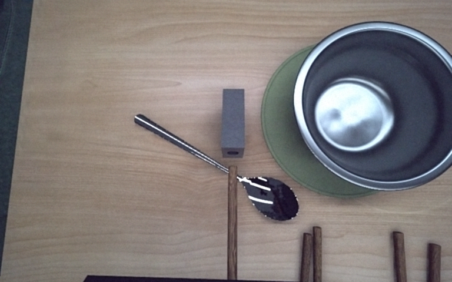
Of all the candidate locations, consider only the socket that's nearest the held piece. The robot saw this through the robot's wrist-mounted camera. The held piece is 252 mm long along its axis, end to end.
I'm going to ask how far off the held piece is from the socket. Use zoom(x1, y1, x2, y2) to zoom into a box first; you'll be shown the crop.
zoom(190, 120, 290, 220)
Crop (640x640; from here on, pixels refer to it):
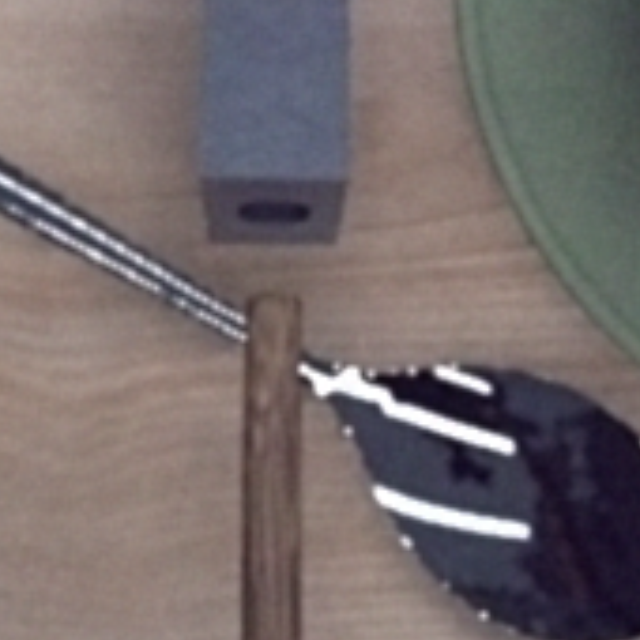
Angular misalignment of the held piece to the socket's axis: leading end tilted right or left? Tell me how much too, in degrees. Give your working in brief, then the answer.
Leading end at [273, 299]
30 mm back along its center line: [271, 541]
If it were straight, that would be at [270, 545]
The difference has a component of 1.3 px right
At about 8.44 px/mm, that's 1.3 / 8.44 = 0.2 mm
Its tail end leans asin(0.2 / 30) = 0° that way
Answer: 0 deg
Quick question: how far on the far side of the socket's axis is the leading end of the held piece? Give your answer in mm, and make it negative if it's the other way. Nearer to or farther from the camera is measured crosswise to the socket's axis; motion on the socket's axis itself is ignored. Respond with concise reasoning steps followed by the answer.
Leading end at [273, 299], socket at [274, 212]
Gap along the axis ≈ 10.5 mm
Pushed straight in, it lands at [274, 220]
Its miss has a component of 7.6 px away from the camera
Scale that way ≈ 2.28 px/mm
Offset = 7.6 / 2.28 = 3.3 mm
Answer: 3.3
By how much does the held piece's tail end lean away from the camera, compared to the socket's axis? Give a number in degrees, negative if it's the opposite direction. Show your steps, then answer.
If it were straight, the held piece would be seen about 76° from end-on
It's seen about 70° from end-on
Its tail end leans 76 - 70 = 6° toward the camera, so its leading end points away from the camera
Answer: -6
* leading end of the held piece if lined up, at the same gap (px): [273, 293]
